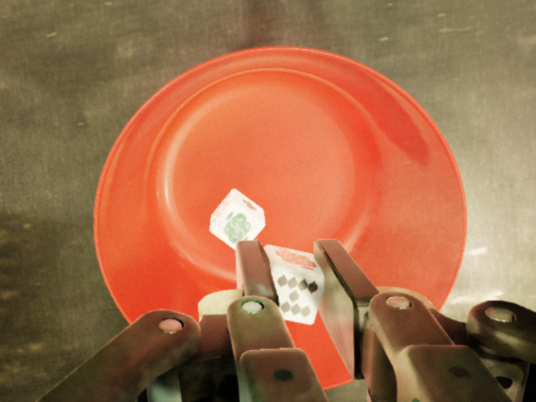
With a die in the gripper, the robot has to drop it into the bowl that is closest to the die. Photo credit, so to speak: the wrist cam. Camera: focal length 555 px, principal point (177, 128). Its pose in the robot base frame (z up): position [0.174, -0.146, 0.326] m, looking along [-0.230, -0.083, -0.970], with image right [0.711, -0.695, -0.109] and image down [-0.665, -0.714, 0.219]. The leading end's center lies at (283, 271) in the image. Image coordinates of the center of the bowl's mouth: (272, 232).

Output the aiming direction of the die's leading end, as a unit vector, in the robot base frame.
[-0.10, 0.05, -0.99]
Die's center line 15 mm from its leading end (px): (292, 294)
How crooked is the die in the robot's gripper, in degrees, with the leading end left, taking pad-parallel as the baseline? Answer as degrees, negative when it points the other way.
0
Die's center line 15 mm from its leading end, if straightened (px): (287, 296)
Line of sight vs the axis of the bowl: 23°
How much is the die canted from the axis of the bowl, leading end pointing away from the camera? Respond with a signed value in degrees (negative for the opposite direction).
+1
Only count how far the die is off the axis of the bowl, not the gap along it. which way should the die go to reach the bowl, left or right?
left
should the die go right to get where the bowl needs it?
no
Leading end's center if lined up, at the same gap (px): (273, 244)
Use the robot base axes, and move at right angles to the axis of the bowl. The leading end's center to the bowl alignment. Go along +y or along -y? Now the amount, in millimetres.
+y, 8.5 mm
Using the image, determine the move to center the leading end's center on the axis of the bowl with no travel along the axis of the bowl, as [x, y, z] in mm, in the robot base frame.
[3.8, 8.5, 0.0]
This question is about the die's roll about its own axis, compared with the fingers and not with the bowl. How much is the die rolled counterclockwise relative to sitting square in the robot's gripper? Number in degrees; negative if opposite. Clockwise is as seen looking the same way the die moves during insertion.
-14
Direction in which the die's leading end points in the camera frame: [0.01, -0.19, 0.98]
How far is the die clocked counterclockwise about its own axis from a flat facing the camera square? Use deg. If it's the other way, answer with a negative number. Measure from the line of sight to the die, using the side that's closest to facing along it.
-35
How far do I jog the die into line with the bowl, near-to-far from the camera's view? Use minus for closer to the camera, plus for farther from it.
-9.2 mm
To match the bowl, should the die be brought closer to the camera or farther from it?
Closer
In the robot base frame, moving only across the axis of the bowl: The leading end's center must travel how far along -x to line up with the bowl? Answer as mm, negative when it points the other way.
-3.8
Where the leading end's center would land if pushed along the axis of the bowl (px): (281, 258)
